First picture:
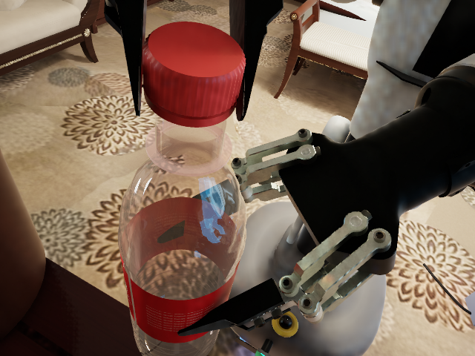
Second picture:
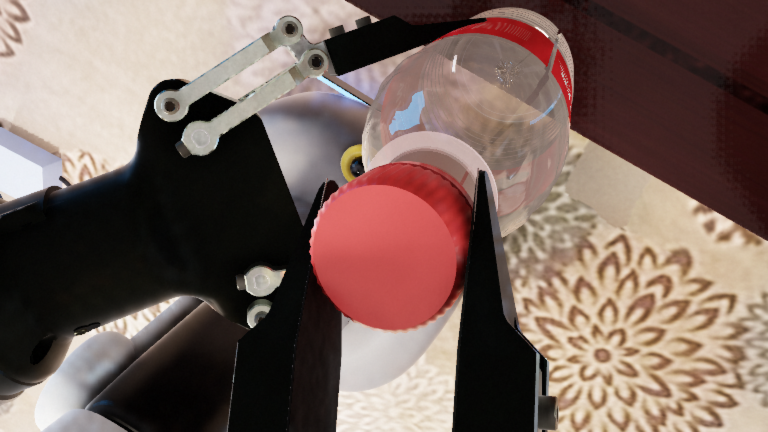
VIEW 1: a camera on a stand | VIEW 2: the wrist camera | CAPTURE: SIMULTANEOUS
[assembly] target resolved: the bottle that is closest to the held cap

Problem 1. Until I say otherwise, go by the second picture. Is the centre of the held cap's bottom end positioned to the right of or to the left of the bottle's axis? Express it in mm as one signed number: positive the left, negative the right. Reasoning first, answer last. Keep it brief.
Leading end at [408, 234], bottle at [427, 200]
Gap along the axis ≈ 20.9 mm
Pushed straight on, it lands at [430, 200]
Its miss has a component of 3.2 px to the right
Scale that way ≈ 4.2 px/mm
Offset = 3.2 / 4.2 = 0.8 mm
Answer: -0.8

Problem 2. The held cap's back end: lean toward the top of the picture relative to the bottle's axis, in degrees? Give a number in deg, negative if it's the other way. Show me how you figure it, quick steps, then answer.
Leading end at [408, 234]
10 mm back along its center line: [394, 247]
If it were straight, that would be at [395, 254]
The difference has a component of 6.6 px toward the top of the picture
At about 4.73 px/mm, that's 6.6 / 4.73 = 1.4 mm
Its back end leans asin(1.4 / 10) = 8° that way, so its leading end points toward the bottom of the picture
Answer: 8

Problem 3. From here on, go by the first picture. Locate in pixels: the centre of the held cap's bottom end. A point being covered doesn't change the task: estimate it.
[191, 94]

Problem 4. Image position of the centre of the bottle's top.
[189, 142]

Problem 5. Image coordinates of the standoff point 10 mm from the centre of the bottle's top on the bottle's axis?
[191, 121]

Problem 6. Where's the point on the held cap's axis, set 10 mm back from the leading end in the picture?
[194, 69]

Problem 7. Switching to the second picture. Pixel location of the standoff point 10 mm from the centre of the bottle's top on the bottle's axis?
[417, 215]

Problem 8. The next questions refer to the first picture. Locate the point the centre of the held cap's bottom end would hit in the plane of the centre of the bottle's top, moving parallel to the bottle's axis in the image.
[187, 142]

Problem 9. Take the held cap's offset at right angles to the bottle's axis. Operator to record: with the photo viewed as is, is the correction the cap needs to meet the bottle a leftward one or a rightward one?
Rightward
